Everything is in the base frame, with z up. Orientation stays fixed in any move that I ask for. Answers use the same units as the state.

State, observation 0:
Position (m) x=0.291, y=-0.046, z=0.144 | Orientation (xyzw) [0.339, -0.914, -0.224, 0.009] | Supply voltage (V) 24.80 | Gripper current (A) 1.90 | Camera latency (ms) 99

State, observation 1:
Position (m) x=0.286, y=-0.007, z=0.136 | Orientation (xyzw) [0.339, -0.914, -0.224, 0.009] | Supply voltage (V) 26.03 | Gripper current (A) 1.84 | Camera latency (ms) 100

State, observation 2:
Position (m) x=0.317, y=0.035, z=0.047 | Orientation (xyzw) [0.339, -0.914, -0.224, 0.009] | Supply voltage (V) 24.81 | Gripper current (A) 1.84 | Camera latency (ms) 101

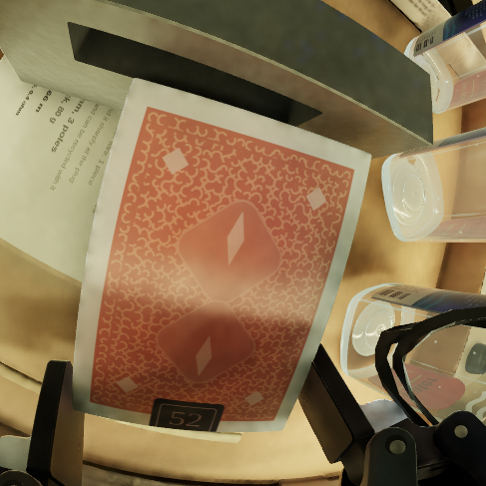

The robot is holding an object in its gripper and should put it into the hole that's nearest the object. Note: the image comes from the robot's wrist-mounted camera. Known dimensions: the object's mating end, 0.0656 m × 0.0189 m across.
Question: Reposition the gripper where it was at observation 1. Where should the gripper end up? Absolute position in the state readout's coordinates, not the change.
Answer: x=0.286, y=-0.007, z=0.136
